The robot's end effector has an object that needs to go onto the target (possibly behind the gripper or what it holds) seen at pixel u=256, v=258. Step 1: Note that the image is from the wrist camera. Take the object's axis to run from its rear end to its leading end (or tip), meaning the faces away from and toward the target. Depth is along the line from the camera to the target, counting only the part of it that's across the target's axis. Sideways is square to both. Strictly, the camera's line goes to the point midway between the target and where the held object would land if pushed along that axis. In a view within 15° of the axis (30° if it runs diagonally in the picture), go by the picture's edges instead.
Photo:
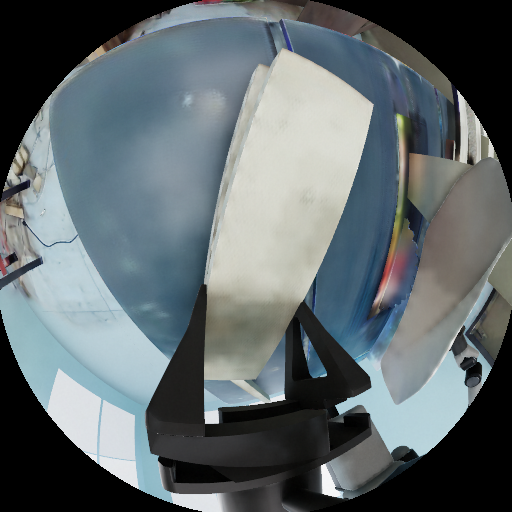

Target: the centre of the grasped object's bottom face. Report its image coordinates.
(260, 264)
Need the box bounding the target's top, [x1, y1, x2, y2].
[199, 61, 346, 355]
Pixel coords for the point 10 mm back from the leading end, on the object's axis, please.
(264, 272)
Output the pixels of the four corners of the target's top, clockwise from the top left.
(258, 61), (346, 103), (255, 354), (199, 355)
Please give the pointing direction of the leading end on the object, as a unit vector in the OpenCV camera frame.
[-0.23, -0.44, 0.87]
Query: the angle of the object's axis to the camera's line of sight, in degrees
32.7
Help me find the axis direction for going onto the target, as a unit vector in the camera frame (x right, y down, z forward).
[-0.24, -0.48, 0.84]
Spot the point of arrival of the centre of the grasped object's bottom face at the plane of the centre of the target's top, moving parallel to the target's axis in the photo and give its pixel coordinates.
(256, 257)
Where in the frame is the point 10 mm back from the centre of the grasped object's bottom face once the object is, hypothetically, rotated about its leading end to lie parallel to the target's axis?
(264, 273)
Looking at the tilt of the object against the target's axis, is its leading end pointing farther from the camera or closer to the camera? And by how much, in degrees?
3.0° farther
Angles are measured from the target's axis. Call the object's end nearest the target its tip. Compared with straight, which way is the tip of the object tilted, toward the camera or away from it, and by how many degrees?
Away from the camera, 3.0°
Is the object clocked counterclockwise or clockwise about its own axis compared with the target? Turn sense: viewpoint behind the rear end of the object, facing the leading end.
clockwise
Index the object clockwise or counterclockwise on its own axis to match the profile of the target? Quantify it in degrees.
3.1° counterclockwise
